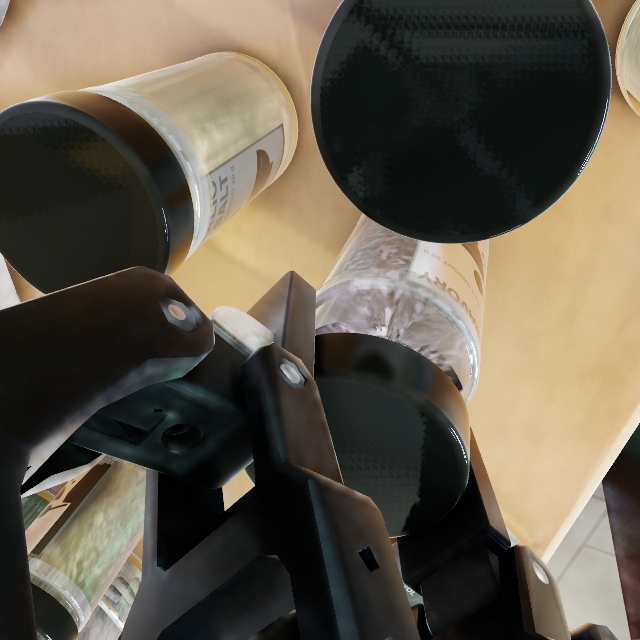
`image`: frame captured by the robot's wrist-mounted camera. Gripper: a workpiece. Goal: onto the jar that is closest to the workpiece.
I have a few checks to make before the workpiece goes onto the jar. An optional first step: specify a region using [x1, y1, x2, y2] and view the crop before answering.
[140, 250, 490, 600]
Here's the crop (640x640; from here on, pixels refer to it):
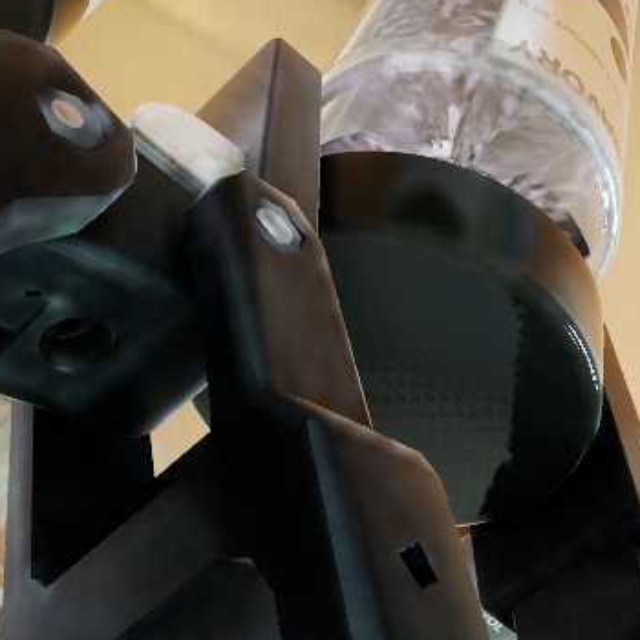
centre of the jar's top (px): [440, 213]
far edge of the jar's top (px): [398, 336]
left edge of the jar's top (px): [277, 157]
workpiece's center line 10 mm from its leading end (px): [382, 378]
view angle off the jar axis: 36°
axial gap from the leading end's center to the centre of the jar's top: 18.0 mm
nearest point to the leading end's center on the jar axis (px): [410, 302]
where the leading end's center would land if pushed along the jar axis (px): [428, 223]
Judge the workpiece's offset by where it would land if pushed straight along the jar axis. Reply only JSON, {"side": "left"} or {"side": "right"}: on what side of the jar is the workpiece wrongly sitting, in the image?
{"side": "left"}
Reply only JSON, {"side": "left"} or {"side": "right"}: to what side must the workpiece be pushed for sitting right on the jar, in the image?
{"side": "right"}
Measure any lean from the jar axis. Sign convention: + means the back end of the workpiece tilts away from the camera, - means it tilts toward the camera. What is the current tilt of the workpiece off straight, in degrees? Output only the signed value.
+3
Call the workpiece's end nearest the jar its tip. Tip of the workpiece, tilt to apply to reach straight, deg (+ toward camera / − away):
-3°
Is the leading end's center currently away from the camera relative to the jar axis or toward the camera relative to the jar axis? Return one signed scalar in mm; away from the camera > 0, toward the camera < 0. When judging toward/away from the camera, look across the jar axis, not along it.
2.1
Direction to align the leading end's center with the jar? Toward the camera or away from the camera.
toward
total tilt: 5°
